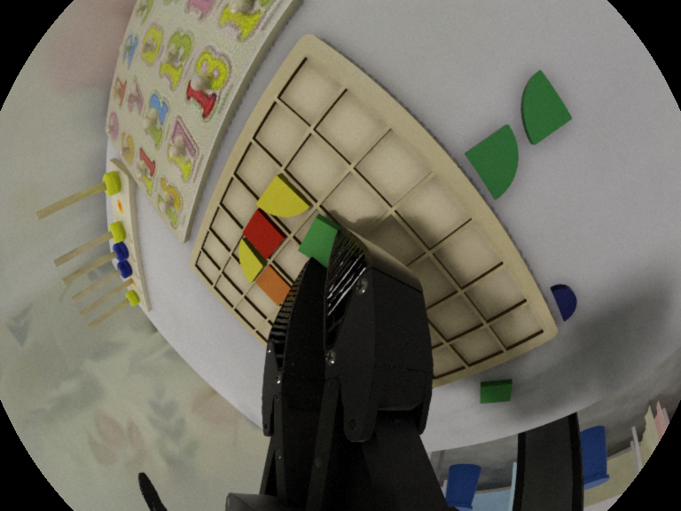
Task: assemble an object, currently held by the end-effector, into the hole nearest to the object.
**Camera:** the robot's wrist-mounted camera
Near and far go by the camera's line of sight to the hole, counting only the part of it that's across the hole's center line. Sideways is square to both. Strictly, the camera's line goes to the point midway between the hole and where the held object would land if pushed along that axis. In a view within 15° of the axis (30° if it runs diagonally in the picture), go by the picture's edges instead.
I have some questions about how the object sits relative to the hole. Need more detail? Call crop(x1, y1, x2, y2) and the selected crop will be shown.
crop(260, 160, 400, 300)
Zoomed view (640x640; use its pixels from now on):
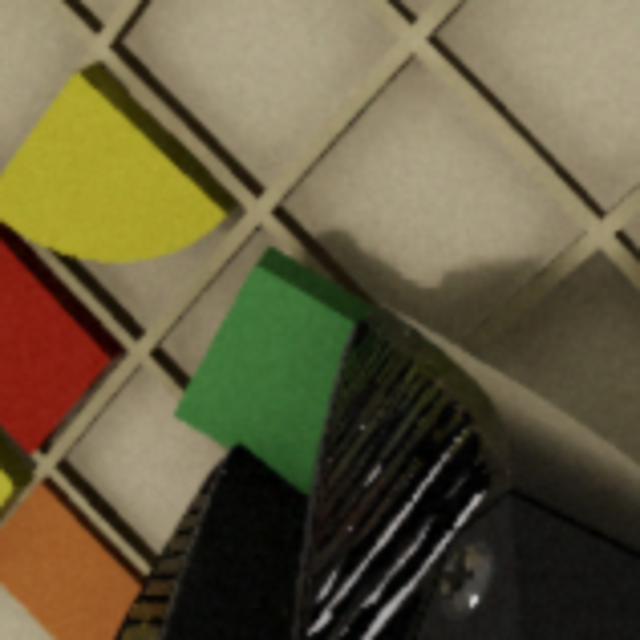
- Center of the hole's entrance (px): [273, 368]
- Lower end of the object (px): [317, 378]
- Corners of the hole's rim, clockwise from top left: [259, 221], [417, 385], [286, 499], [146, 353]
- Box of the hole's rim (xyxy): [146, 221, 417, 499]
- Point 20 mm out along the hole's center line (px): [196, 437]
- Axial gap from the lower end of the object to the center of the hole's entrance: 5.7 mm
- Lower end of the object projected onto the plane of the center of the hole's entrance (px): [336, 360]
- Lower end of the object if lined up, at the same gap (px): [253, 386]
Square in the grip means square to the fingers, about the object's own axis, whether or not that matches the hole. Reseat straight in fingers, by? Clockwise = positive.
+10.3°
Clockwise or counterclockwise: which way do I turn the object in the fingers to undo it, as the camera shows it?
clockwise
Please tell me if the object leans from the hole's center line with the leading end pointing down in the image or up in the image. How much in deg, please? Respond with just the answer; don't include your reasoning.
11.2° up
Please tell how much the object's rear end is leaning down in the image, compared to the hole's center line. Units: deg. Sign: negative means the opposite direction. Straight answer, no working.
11.2
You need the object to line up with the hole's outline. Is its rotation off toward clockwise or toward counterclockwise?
It's off toward counterclockwise.
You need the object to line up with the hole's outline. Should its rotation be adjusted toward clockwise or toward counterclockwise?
It should be adjusted toward clockwise.
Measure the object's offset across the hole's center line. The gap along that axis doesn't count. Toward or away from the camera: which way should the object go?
Away from the camera
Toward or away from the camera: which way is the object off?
Toward the camera
